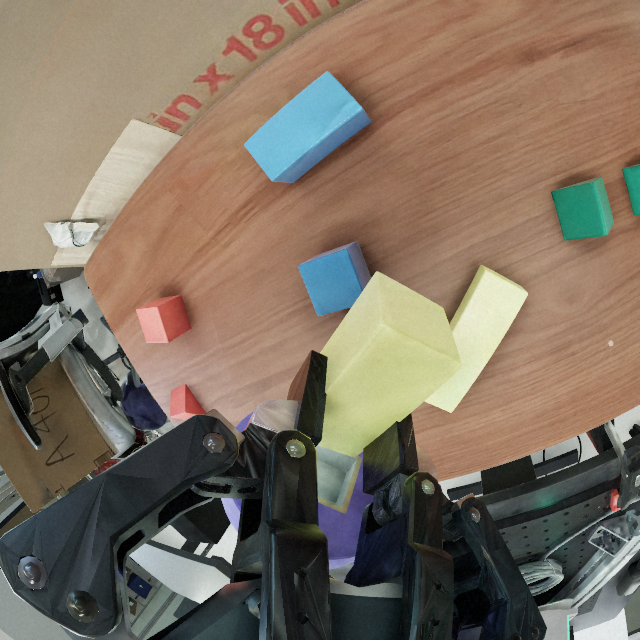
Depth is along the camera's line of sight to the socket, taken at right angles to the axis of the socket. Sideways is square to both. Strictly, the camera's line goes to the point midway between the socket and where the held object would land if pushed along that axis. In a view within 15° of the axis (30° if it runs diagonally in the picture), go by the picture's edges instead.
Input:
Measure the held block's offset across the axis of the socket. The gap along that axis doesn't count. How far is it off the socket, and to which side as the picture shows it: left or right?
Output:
9 mm to the left
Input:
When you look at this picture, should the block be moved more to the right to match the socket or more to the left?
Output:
right
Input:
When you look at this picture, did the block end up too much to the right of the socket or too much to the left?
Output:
left
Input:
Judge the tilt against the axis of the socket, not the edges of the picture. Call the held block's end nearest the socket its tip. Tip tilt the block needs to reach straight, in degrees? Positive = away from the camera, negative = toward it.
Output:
-6°
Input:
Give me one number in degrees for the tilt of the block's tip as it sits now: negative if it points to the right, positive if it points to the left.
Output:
+10°
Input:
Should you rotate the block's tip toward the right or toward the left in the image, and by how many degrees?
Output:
Toward the right, 10°
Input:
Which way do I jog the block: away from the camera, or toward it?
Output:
toward
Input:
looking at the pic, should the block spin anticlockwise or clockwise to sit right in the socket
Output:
clockwise
